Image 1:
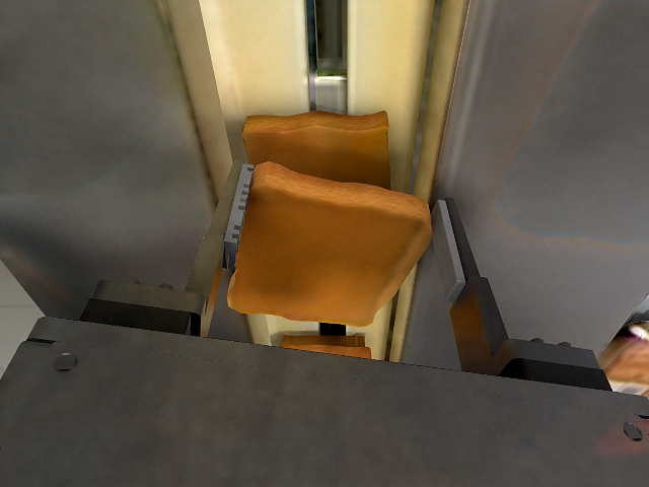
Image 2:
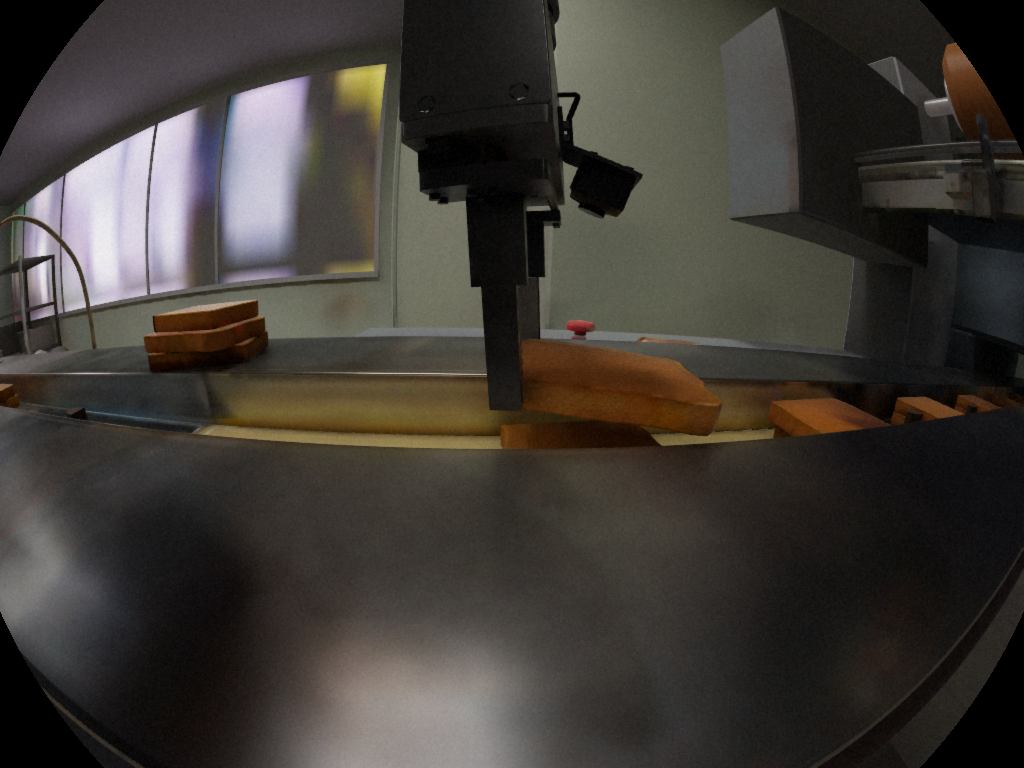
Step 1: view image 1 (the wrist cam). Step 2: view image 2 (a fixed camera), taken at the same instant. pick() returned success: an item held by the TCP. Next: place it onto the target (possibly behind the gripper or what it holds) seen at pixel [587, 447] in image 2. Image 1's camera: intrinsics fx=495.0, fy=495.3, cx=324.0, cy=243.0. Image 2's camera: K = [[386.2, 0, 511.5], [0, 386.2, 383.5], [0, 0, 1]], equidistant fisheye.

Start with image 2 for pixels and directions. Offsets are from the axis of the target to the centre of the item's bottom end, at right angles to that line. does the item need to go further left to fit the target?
yes
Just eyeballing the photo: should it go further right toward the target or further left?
It should go further left.
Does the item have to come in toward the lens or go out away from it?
in
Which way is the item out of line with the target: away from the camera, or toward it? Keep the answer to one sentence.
It is out of line away from the camera.
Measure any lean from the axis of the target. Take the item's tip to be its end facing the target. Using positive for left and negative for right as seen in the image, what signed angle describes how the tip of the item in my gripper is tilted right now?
4°
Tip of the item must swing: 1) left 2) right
2
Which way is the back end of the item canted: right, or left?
It's canted right.
